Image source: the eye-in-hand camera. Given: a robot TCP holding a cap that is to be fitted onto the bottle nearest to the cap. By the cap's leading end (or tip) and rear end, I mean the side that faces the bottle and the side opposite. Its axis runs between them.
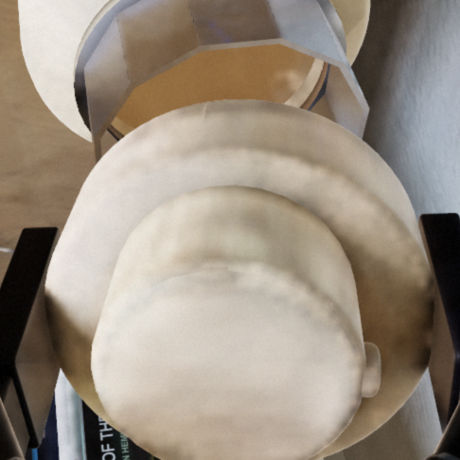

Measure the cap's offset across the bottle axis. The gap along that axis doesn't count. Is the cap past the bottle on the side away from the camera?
No

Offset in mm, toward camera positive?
0.9 mm

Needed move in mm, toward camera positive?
-0.9 mm

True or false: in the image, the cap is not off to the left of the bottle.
False

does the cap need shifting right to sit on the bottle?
yes

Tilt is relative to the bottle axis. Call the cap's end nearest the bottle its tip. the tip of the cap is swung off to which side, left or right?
right

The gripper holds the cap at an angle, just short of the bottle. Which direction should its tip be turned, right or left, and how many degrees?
Left, 10 degrees

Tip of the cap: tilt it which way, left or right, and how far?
10° to the left

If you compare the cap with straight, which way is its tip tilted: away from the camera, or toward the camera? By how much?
Away from the camera, 23 degrees

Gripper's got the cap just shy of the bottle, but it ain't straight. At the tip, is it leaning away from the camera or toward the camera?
Away
